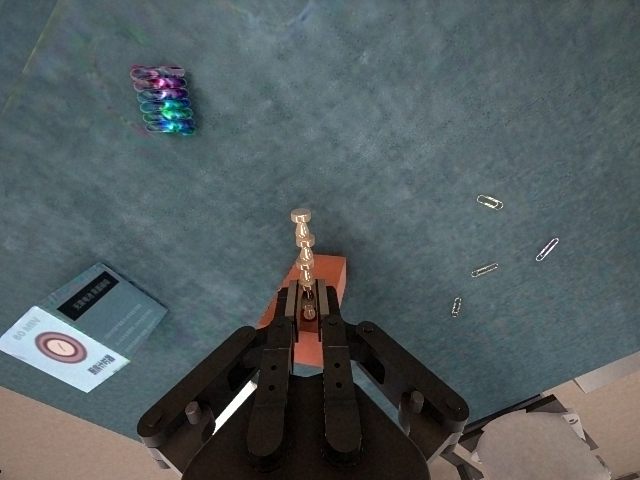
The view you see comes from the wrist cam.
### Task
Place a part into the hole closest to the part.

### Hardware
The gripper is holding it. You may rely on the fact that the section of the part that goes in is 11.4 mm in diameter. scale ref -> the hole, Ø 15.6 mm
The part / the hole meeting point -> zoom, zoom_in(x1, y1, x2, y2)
zoom_in(260, 240, 360, 340)
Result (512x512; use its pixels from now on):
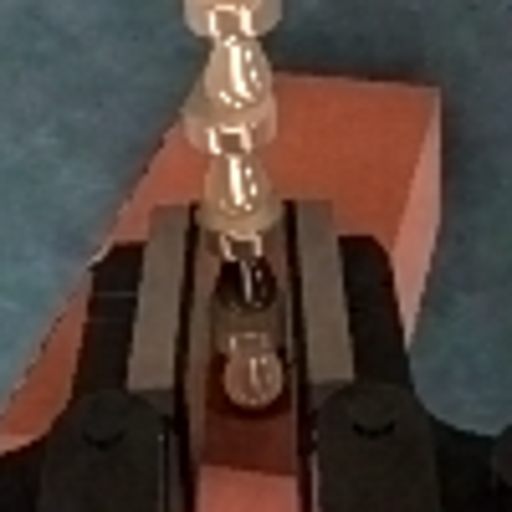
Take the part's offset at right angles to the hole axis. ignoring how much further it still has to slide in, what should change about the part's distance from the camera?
make it farther
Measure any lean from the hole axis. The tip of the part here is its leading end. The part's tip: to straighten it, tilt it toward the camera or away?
Toward, by 1.5°.
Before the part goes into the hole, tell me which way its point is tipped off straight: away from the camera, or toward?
Away
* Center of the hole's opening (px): (255,379)
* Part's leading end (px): (254,392)
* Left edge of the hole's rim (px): (201,384)
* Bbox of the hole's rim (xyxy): [202, 342, 309, 419]
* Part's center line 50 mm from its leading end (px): (230,96)
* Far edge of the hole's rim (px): (253,342)
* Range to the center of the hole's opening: 20.2 cm
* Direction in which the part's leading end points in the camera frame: [0.04, 0.88, 0.48]
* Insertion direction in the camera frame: [0.04, 0.89, 0.46]
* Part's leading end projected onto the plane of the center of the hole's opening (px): (254,393)
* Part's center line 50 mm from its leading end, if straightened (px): (233,90)
